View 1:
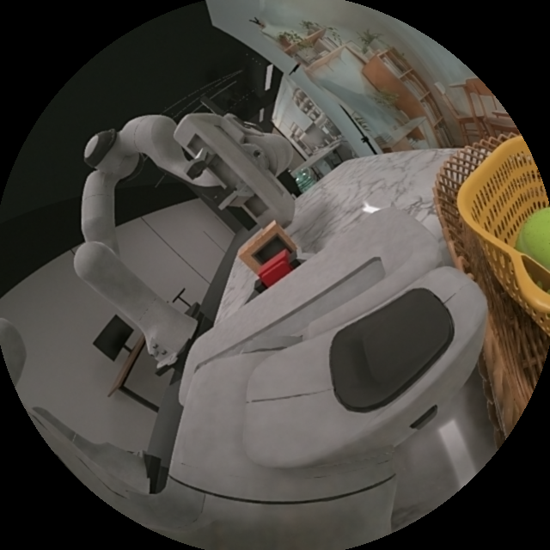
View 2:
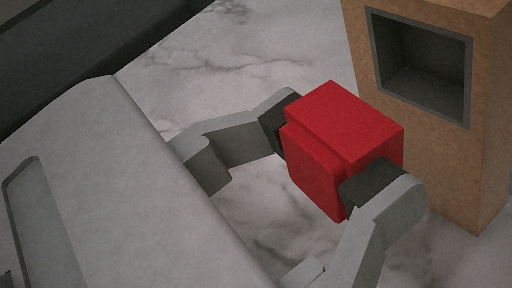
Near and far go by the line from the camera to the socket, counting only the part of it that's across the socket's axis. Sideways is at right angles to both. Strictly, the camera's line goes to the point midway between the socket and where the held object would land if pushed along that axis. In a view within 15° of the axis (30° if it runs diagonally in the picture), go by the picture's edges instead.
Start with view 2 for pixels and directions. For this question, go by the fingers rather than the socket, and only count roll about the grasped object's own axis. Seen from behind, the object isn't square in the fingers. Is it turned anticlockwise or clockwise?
clockwise
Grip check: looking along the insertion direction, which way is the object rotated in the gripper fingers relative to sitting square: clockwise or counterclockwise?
Clockwise
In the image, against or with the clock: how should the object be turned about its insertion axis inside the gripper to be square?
against the clock
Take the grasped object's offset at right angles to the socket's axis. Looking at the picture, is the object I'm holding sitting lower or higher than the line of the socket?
lower
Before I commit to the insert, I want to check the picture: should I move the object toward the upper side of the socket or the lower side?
Move it toward the upper side in the picture.
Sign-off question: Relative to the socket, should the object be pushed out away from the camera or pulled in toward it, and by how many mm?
In toward the camera, 3.7 mm
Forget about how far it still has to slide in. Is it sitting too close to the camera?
No
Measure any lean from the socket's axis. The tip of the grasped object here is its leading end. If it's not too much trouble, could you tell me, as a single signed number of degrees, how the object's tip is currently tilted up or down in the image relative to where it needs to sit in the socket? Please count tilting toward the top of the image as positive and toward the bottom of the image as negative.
-9°
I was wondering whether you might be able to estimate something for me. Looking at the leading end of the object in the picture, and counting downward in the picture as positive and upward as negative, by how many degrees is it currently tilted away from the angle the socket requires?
+9°
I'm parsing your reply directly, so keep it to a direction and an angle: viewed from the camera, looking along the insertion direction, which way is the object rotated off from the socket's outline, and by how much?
clockwise 2°
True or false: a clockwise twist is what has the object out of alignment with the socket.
True
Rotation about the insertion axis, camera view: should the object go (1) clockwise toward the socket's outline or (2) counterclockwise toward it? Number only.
2
